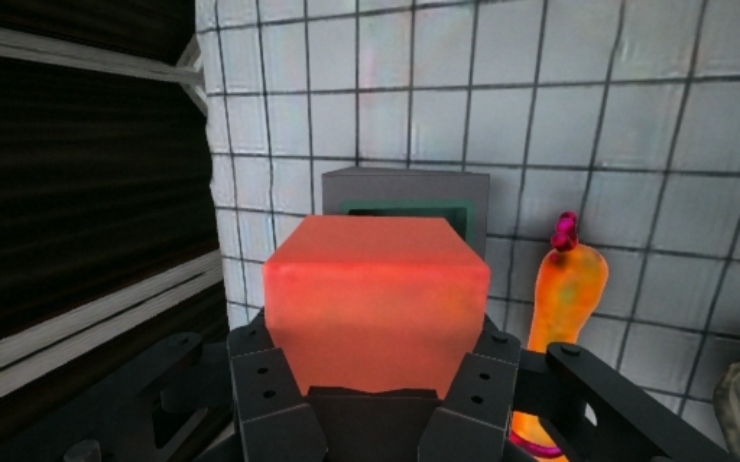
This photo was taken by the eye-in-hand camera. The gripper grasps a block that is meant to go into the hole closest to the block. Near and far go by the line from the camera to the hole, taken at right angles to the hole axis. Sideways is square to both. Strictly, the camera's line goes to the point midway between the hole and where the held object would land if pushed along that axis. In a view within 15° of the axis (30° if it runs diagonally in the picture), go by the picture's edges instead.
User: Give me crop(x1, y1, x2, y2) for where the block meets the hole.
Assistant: crop(210, 130, 530, 450)
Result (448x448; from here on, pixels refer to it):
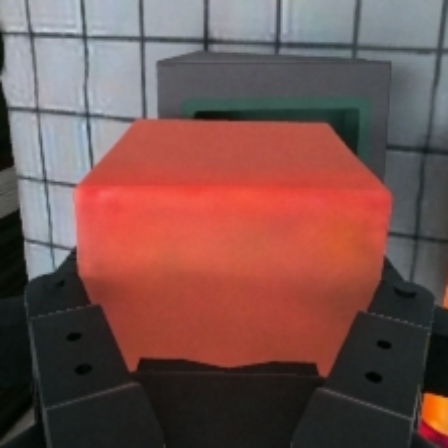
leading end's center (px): x=229, y=209
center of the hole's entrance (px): x=276, y=190
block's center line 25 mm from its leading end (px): x=228, y=241
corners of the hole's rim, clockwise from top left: x=193, y=110, x=360, y=107, x=351, y=262, x=196, y=271
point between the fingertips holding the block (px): x=228, y=256
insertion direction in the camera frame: [-0.12, -0.19, 0.97]
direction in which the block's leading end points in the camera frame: [0.02, -0.28, 0.96]
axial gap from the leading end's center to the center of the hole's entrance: 22.6 mm
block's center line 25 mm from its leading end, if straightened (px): x=239, y=235
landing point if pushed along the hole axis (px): x=222, y=191

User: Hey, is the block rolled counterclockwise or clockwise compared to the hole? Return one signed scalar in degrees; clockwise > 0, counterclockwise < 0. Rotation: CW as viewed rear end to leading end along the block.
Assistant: 0.9

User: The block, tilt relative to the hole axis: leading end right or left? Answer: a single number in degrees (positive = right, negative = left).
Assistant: 9.4

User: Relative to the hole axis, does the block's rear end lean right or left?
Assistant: left

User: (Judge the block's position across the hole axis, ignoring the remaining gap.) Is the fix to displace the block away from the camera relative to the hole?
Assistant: Yes

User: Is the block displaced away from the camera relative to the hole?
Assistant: No

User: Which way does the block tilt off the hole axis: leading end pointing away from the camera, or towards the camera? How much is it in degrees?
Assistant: 0.2° towards
